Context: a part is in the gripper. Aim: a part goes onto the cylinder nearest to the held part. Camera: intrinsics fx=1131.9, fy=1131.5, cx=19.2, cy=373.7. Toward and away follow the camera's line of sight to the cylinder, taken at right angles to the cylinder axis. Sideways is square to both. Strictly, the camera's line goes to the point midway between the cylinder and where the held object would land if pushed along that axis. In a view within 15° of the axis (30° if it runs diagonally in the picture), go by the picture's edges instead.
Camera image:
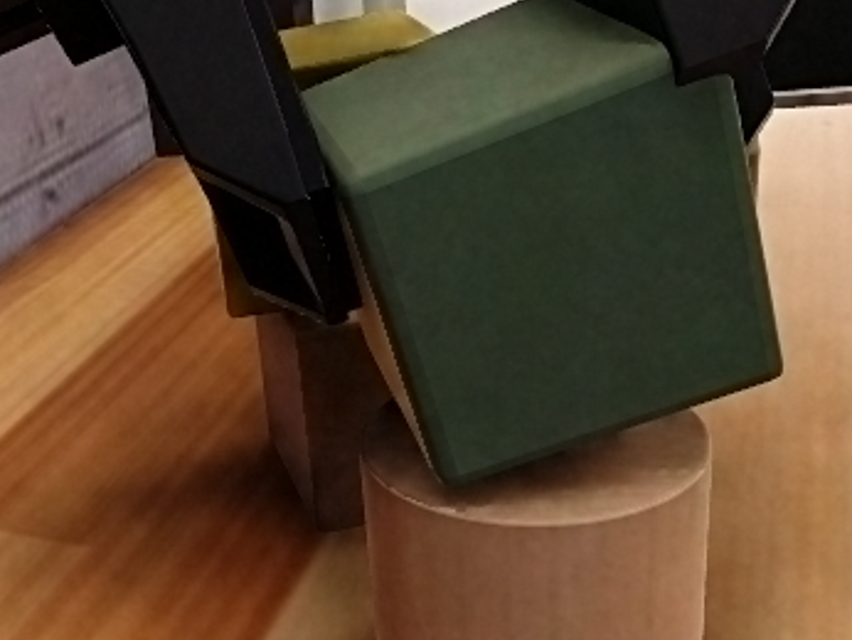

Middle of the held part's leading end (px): (547, 359)
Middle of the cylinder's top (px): (525, 433)
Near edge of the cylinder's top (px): (526, 522)
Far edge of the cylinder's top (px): (525, 363)
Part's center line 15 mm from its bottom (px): (505, 210)
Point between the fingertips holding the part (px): (520, 203)
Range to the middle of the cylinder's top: 11.0 cm
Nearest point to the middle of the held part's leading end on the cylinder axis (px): (524, 379)
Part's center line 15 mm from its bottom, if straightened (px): (544, 198)
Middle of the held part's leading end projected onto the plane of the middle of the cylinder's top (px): (548, 413)

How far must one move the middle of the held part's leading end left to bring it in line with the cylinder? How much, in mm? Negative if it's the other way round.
+1.9

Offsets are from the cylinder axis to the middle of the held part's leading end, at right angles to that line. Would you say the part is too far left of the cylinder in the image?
No

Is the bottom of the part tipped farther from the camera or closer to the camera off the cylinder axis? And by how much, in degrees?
5.2° farther

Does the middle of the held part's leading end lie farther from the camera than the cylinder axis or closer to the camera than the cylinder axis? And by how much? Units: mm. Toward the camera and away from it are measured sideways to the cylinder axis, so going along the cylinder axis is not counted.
3.8 mm farther

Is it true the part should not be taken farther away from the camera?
Yes

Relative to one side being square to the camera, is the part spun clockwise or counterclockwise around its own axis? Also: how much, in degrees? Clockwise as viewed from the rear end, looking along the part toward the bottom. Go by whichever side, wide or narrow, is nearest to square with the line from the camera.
12.1° counterclockwise
